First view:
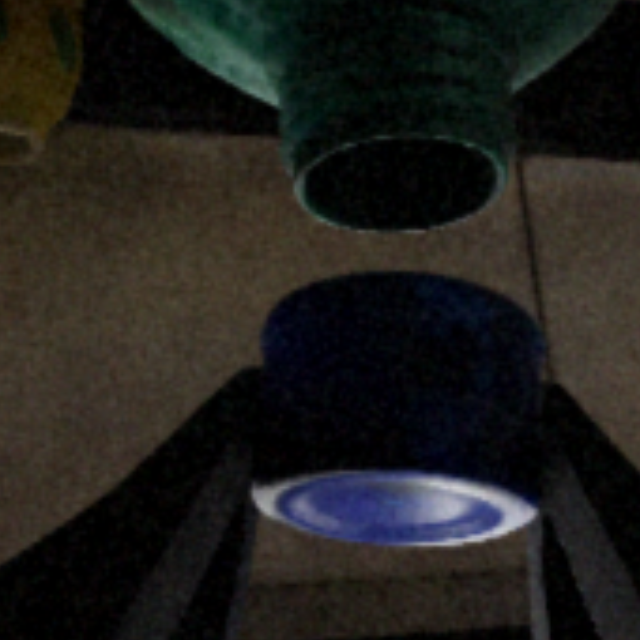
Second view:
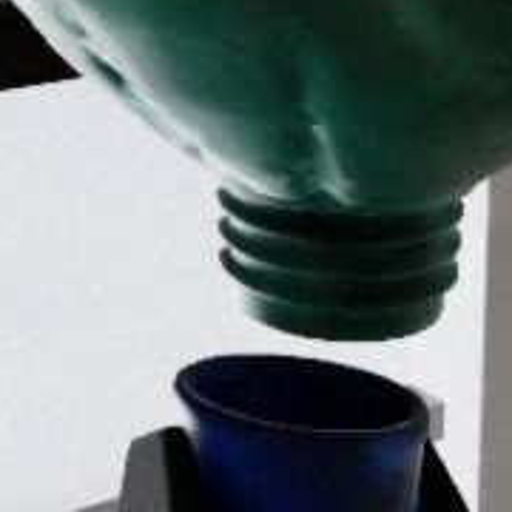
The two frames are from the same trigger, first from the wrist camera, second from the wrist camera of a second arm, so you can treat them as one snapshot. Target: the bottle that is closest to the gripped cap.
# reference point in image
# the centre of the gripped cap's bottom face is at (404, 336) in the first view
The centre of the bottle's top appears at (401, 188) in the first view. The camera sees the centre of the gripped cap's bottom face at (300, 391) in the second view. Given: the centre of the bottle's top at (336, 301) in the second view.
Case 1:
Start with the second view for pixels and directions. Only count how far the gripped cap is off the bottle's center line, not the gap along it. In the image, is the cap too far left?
Yes
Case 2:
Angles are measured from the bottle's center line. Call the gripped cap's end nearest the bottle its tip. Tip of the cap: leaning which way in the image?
Right
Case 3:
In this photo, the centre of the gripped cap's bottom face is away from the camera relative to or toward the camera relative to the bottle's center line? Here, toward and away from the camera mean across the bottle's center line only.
Away
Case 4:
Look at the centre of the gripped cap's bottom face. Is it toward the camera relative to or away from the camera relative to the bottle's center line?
Away
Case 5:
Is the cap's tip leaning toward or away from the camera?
It's leaning away from the camera.
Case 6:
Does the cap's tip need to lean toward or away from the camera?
It needs to lean toward the camera.
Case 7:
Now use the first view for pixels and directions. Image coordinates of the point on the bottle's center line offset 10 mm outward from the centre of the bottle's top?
(406, 262)
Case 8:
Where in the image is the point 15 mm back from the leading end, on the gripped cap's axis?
(397, 462)
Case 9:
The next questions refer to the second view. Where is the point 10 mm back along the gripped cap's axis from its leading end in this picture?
(294, 462)
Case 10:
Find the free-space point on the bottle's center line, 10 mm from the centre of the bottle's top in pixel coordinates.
(334, 373)
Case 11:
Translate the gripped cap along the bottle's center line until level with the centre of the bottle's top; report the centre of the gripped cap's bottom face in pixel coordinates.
(301, 278)
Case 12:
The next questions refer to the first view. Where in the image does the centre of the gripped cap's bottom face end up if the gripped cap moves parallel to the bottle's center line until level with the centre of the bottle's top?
(397, 218)
